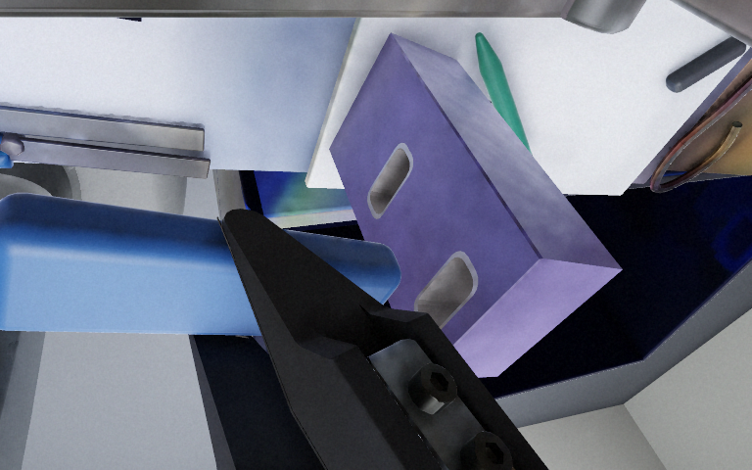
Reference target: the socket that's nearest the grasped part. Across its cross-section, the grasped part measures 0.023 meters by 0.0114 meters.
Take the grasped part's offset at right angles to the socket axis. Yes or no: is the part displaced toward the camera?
Yes
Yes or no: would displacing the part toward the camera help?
No
